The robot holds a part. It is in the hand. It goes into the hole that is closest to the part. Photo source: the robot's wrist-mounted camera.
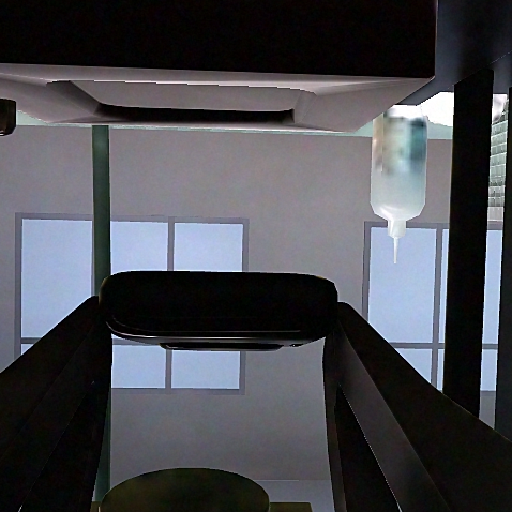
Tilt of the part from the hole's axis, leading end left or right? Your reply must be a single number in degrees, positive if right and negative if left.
1
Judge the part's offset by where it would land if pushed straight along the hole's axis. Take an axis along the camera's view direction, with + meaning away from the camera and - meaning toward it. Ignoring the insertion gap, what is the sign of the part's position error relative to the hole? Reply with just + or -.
-
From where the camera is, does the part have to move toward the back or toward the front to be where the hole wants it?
back
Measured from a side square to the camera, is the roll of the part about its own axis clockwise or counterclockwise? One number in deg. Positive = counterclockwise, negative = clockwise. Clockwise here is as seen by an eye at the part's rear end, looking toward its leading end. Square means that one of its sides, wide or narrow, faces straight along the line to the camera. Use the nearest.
2
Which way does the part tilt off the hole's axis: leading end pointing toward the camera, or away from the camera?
Away
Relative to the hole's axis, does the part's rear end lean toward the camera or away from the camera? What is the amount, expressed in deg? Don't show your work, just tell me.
Toward, 13°
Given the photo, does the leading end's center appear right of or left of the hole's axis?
Right
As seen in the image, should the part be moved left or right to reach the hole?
Left
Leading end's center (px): (222, 287)
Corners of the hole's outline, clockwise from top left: (31, 78), (322, 88), (297, 125), (100, 119)
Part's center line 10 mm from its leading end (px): (221, 341)
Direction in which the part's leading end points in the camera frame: [0.01, -0.98, 0.18]
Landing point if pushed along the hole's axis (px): (226, 95)
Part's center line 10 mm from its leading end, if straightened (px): (221, 340)
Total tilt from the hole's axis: 14°
